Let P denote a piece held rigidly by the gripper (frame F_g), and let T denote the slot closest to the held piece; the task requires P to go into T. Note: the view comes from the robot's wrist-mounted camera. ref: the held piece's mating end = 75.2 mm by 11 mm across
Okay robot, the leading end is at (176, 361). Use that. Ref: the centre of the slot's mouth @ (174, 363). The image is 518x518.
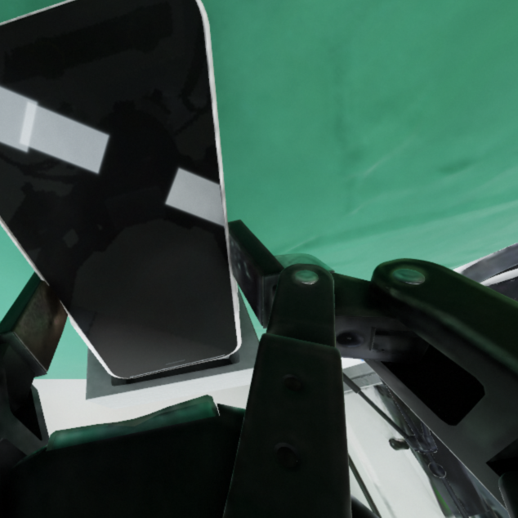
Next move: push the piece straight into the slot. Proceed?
Not yet. Swing the piece's tail end 6° right and 16° down in the image, pivoting on its leading end. Move the piece 1.8 mm left and 0.6 mm down in the image. Then push it straight in.
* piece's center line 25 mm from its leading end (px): (167, 335)
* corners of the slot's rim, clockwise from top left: (111, 365), (234, 341), (240, 362), (111, 387)
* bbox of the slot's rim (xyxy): [111, 341, 240, 387]
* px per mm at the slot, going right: 1.7
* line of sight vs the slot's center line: 14°
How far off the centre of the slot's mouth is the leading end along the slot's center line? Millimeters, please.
Can't tell exactly when looking along the axis: probably 0 to 9 mm. A look from the side would settle it.
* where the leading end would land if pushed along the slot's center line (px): (177, 362)
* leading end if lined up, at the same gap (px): (173, 362)
